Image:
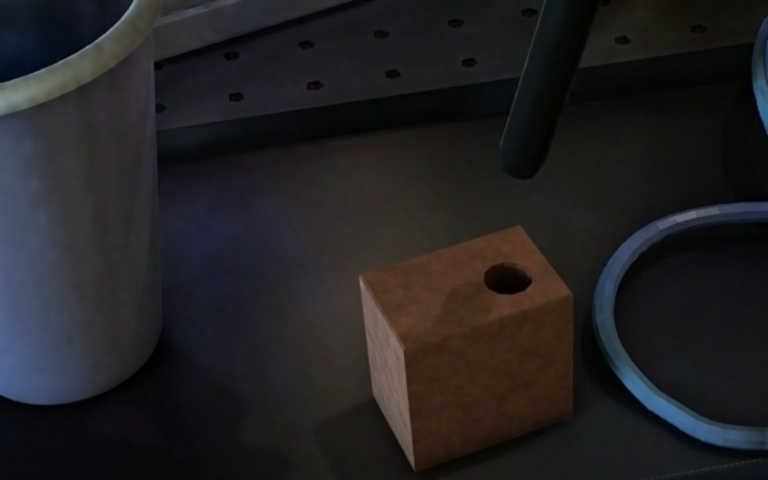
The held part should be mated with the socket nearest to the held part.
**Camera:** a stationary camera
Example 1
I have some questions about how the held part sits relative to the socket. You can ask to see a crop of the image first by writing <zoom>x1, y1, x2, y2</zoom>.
<zoom>380, 20, 700, 340</zoom>
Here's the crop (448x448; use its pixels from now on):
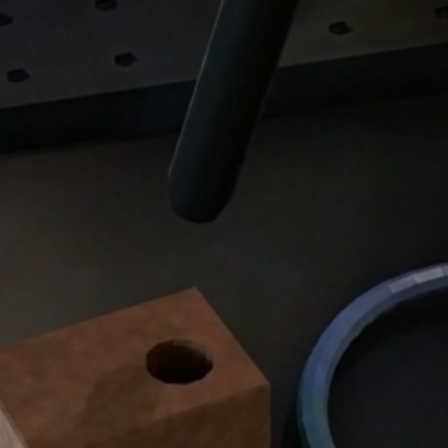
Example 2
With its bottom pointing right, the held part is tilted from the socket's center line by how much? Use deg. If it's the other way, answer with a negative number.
-15
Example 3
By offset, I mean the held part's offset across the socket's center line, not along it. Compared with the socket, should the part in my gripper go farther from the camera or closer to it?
It should go closer to the camera.
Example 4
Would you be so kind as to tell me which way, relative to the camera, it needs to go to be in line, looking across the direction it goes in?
Toward the camera
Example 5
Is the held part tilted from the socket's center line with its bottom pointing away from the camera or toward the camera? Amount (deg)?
away, 5°
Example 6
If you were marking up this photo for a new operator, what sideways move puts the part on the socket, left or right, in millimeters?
Left, 3.2 mm
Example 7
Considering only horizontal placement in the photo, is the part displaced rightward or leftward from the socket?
It's displaced rightward.
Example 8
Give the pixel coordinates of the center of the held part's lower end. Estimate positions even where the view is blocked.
x=194, y=204
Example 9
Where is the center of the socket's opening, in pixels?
x=179, y=361
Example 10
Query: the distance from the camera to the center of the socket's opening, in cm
33.9 cm
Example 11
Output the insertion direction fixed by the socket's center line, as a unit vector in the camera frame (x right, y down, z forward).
[0.08, 0.77, 0.63]
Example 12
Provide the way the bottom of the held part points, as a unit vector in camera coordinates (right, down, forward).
[-0.17, 0.69, 0.70]
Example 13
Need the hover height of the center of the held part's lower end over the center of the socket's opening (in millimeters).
30.2 mm
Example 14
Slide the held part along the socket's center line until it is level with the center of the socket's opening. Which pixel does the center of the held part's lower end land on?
x=197, y=347
